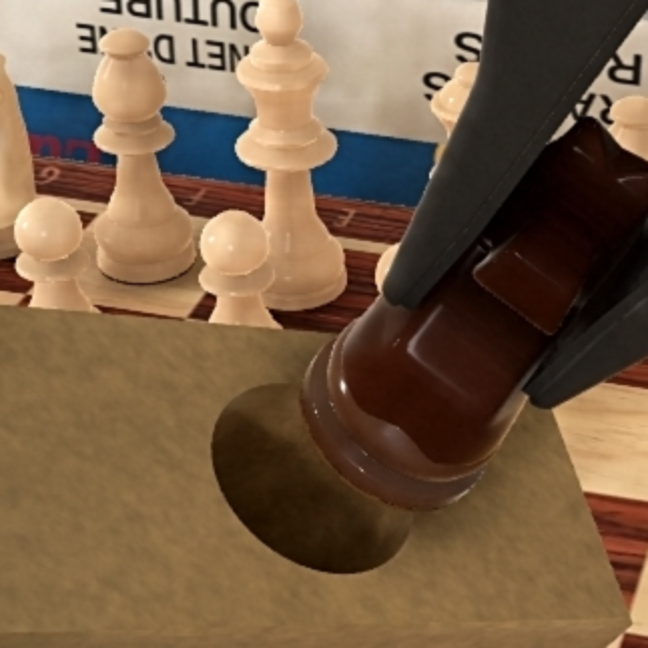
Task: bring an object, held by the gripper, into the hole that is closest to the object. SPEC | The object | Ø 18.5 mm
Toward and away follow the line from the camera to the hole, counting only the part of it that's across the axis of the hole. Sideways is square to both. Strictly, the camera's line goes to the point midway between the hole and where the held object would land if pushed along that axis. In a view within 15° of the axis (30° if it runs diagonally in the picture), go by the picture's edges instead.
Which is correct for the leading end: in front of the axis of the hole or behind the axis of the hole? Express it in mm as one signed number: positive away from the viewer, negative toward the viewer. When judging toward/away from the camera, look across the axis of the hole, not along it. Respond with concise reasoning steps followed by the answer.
Leading end at [389, 426], hole at [315, 476]
Gap along the axis ≈ 2.5 mm
Pushed straight in, it lands at [376, 441]
Its miss has a component of 66.1 px away from the viewer
Scale that way ≈ 7.83 px/mm
Offset = 66.1 / 7.83 = 8.4 mm
So: +8.4
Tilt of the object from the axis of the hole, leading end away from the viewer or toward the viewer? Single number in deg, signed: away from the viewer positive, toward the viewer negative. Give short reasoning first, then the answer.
If it were straight, the object would be seen about 47° from end-on
It's seen about 47° from end-on
Its rear end leans 47 - 47 = 0°
So: 0
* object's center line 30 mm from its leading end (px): [567, 224]
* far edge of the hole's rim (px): [366, 418]
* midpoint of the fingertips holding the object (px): [482, 305]
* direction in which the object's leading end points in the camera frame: [-0.55, 0.58, 0.60]
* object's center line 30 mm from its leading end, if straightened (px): [567, 223]
